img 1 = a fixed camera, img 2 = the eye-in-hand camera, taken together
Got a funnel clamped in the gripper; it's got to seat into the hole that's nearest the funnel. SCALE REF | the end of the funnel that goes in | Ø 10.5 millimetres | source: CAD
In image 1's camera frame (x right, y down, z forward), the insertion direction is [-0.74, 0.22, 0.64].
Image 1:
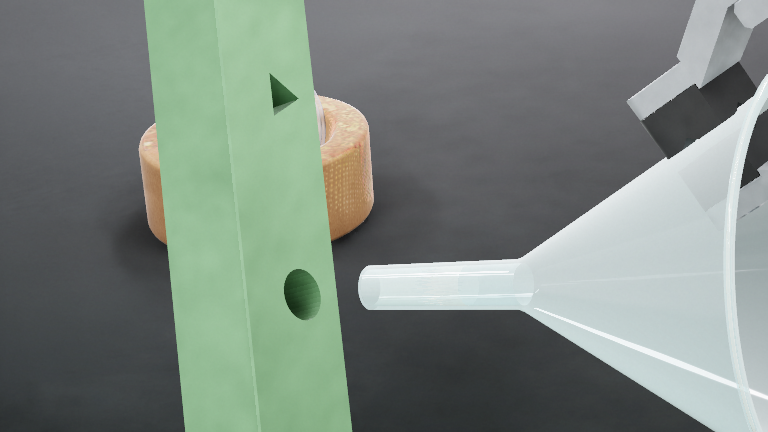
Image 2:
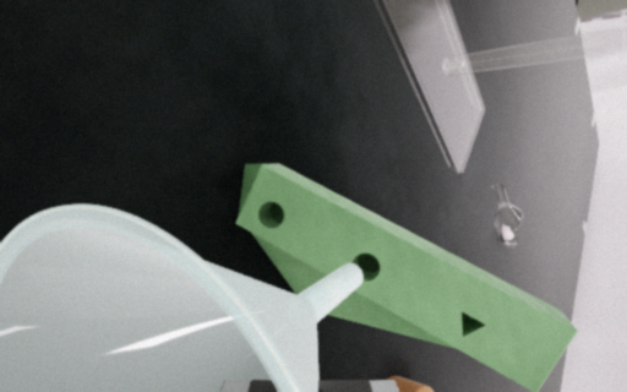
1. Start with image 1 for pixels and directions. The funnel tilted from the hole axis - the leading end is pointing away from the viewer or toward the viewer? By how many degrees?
6° toward
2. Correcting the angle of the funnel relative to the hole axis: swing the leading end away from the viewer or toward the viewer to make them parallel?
Away
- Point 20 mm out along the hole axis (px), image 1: (364, 277)
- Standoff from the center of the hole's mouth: 2.2 cm
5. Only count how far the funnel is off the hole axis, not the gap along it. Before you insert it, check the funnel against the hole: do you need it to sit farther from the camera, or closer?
Farther
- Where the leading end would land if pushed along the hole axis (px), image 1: (301, 306)
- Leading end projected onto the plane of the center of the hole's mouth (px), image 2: (360, 262)
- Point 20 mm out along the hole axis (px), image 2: (358, 279)
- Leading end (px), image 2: (351, 275)
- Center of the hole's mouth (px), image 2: (365, 267)
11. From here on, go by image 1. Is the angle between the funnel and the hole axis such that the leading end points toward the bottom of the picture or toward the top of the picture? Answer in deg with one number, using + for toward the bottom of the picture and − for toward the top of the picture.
-12
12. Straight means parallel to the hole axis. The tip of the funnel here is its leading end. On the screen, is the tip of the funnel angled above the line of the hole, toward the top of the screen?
Yes
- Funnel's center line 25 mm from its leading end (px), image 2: (322, 297)
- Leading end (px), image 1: (370, 287)
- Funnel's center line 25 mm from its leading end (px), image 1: (464, 285)
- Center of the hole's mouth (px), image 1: (302, 294)
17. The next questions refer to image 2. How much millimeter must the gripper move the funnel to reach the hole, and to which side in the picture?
2 mm to the right
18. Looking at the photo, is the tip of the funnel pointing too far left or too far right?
It's pointing too far right.
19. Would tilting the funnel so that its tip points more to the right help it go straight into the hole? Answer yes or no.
no
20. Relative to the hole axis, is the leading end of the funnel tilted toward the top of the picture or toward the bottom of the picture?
Up
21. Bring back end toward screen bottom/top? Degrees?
Toward screen top, 3°
